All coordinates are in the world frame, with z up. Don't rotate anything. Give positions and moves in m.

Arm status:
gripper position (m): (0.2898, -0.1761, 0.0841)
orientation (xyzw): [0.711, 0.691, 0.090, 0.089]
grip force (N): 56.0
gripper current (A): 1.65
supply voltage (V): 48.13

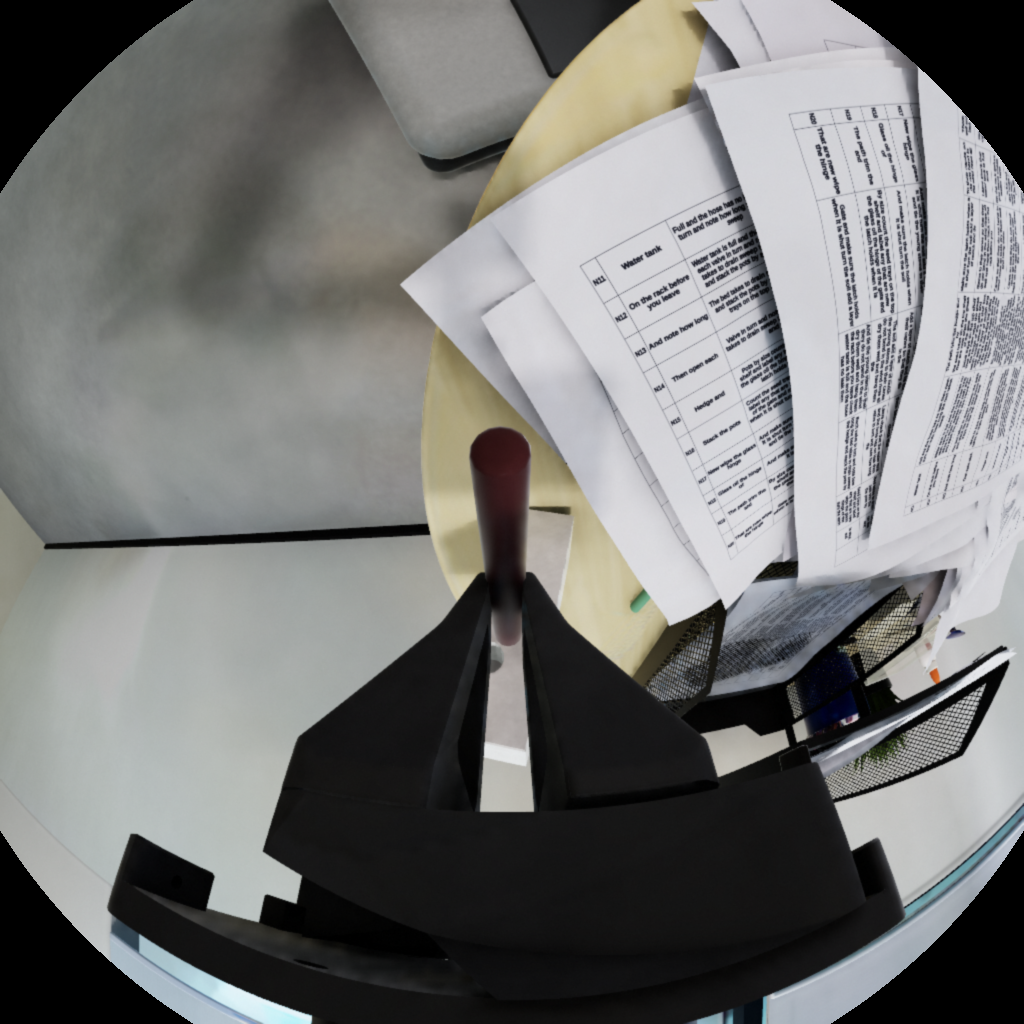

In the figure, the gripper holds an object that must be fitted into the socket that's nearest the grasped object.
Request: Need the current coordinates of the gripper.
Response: (0.2898, -0.1761, 0.0841)

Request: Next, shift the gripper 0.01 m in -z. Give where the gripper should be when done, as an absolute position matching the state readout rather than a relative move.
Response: (0.2898, -0.1761, 0.0741)
